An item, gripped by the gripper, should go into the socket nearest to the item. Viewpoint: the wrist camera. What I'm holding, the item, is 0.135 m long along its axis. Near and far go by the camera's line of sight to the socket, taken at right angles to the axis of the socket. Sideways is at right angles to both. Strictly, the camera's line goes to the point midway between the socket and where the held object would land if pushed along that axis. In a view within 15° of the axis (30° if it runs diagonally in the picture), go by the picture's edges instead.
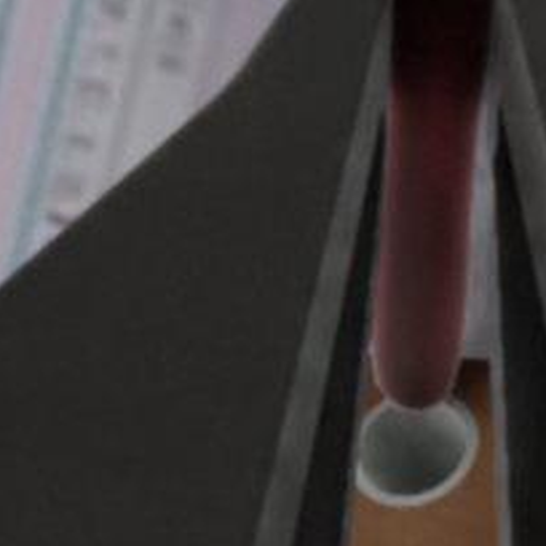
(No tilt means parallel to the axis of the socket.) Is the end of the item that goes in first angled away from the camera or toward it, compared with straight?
away
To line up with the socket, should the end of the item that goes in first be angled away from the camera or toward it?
toward
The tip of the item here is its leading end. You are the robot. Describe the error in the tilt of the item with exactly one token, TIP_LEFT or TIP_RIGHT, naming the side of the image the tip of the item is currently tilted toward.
TIP_LEFT
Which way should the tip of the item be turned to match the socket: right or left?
Right
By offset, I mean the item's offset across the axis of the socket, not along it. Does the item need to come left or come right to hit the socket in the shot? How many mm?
Left, 2 mm
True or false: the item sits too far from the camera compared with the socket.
True
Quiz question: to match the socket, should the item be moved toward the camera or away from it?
Toward it
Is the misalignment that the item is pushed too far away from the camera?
Yes
